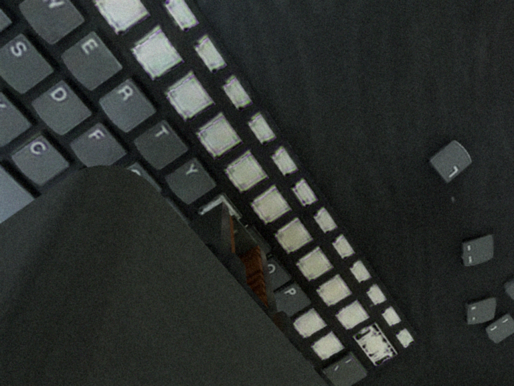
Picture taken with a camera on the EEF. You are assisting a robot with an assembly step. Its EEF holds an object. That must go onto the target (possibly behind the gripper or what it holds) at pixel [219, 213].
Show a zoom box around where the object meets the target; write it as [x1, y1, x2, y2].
[140, 130, 280, 270]
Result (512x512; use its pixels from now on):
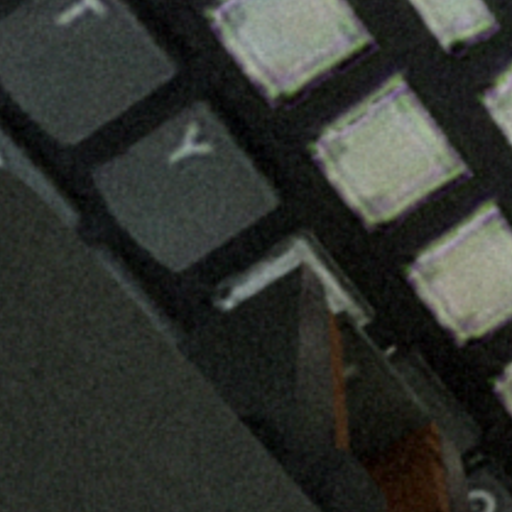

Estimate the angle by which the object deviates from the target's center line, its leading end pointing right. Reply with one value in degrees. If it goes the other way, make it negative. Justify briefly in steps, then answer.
Leading end at [326, 402]
10 mm back along its center line: [328, 459]
If it were straight, that would be at [341, 457]
The difference has a component of 12.6 px left
At about 10.66 px/mm, that's 12.6 / 10.66 = 1.2 mm
Its rear end leans asin(1.2 / 10) = 7° that way, so its leading end points right
=> 7

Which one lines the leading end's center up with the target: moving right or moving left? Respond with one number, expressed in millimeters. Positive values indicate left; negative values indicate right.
0.9

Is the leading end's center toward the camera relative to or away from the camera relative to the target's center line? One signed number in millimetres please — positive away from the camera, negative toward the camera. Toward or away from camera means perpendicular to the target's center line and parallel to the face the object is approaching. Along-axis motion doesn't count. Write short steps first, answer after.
Leading end at [326, 402], target at [292, 306]
Gap along the axis ≈ 25.2 mm
Pushed straight on, it lands at [294, 283]
Its miss has a component of 22.3 px toward the camera
Scale that way ≈ 7.91 px/mm
Offset = 22.3 / 7.91 = 2.8 mm
=> -2.8

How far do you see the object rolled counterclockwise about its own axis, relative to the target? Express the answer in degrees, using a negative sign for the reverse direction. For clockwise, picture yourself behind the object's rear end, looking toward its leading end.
1

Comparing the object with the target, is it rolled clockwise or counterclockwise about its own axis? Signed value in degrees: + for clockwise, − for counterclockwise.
-1

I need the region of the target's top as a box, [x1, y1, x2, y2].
[207, 229, 376, 381]

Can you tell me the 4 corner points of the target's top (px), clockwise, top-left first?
[207, 297], [306, 229], [376, 316], [279, 381]

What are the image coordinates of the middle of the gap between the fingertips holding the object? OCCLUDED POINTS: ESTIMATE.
[320, 402]

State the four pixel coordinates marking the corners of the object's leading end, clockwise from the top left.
[217, 388], [345, 308], [434, 416], [308, 492]

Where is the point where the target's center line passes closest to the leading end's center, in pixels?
[324, 427]
